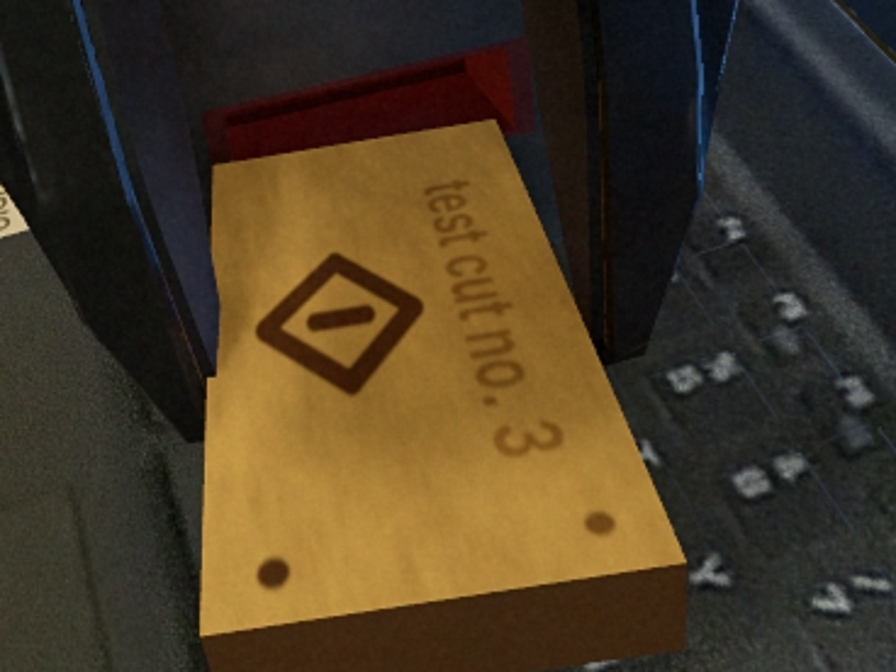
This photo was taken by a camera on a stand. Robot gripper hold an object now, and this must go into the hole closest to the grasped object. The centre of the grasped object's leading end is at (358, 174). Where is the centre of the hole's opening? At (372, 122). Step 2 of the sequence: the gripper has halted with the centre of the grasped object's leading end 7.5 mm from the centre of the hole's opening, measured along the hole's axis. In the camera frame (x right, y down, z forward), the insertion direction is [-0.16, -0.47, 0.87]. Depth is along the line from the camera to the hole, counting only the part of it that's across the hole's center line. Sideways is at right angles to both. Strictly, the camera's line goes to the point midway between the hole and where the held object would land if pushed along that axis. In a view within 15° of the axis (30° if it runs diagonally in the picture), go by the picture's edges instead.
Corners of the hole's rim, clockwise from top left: (222, 113), (507, 47), (515, 130), (241, 195)
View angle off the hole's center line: 26°
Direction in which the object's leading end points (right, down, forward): [-0.04, -0.52, 0.85]
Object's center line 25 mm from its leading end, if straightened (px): (410, 279)
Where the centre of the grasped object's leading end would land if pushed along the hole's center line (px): (346, 149)

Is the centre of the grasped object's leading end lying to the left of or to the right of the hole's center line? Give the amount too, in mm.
4.5 mm left

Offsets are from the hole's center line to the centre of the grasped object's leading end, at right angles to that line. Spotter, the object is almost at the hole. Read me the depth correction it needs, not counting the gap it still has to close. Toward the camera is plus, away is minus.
+1.6 mm

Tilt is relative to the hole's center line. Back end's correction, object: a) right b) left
a
